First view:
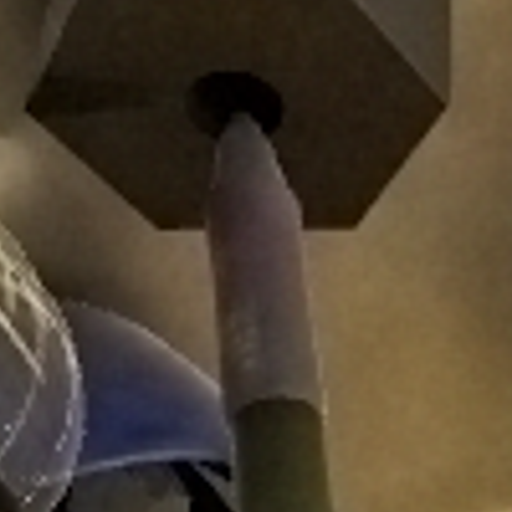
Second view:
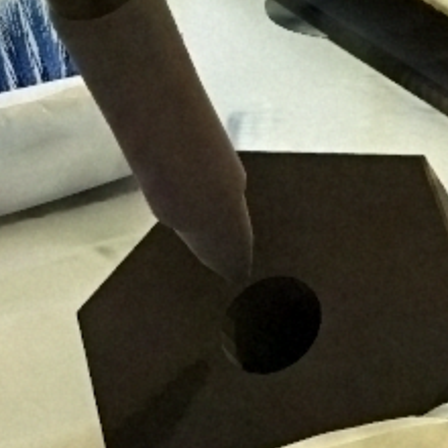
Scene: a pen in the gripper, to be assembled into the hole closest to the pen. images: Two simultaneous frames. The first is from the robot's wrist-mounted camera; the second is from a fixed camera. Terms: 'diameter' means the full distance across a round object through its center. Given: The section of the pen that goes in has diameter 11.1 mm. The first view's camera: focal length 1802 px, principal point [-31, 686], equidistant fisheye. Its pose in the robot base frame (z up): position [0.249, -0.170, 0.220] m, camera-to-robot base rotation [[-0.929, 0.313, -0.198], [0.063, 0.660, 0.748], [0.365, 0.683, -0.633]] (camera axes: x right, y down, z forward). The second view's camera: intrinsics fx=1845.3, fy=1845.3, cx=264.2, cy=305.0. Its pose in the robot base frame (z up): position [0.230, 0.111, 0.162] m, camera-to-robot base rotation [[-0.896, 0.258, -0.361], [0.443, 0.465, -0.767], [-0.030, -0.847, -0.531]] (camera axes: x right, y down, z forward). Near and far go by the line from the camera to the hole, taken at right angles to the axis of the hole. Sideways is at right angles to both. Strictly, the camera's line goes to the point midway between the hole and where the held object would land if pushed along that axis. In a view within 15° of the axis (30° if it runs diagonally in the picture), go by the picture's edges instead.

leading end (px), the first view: [239, 118]
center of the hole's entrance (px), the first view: [233, 107]
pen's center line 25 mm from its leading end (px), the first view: [258, 266]
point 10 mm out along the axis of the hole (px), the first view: [226, 163]
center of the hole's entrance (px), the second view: [270, 324]
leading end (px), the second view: [239, 274]
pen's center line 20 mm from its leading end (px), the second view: [186, 166]
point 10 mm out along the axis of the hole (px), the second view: [236, 286]
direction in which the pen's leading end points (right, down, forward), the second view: [0.28, 0.57, 0.77]
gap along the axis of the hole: 5.9 mm
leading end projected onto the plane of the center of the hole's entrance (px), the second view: [259, 297]
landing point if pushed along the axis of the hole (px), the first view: [243, 85]

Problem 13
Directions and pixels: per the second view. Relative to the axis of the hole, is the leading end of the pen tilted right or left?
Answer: left

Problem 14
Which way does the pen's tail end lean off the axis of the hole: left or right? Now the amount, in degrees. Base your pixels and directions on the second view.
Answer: 10° right

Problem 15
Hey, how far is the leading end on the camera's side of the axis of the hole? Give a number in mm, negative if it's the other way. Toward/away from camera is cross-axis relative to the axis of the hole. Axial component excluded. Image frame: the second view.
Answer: -4.0

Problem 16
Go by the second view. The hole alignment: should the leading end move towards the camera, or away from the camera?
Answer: towards

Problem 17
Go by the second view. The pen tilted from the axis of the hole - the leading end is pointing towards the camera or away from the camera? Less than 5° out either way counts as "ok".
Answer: ok

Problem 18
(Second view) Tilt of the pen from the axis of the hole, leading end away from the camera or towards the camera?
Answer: towards

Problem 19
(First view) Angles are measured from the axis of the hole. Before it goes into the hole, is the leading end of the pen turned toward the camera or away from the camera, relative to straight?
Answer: away
